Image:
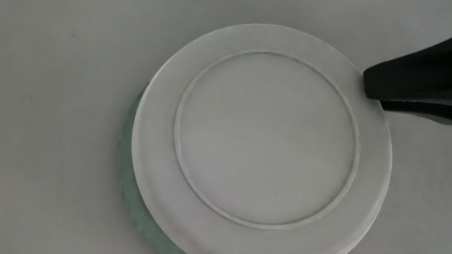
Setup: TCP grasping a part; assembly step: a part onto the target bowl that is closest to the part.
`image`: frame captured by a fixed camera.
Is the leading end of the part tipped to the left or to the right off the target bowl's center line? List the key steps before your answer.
Leading end at (259, 139)
20 mm back along its center line: (265, 132)
If it were straight, that would be at (266, 135)
The difference has a component of 1.1 px to the left
At about 1.48 px/mm, that's 1.1 / 1.48 = 0.7 mm
Its rear end leans asin(0.7 / 20) = 2° that way, so its leading end points to the right
Answer: right
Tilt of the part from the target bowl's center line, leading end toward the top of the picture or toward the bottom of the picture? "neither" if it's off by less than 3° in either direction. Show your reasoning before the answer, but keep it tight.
Leading end at (259, 139)
20 mm back along its center line: (265, 132)
If it were straight, that would be at (266, 135)
The difference has a component of 2.9 px toward the top of the picture
At about 1.49 px/mm, that's 2.9 / 1.49 = 1.9 mm
Its rear end leans asin(1.9 / 20) = 5° that way, so its leading end points toward the bottom of the picture
Answer: down
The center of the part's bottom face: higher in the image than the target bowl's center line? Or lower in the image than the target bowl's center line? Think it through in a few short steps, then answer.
Leading end at (259, 139), target bowl at (233, 155)
Gap along the axis ≈ 31.4 mm
Pushed straight on, it lands at (250, 144)
Its miss has a component of 11.2 px toward the top of the picture
Scale that way ≈ 1.24 px/mm
Offset = 11.2 / 1.24 = 9.0 mm
Answer: higher
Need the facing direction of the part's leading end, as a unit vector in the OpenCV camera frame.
[-0.01, 0.32, 0.95]
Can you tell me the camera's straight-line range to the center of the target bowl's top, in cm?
28.4 cm
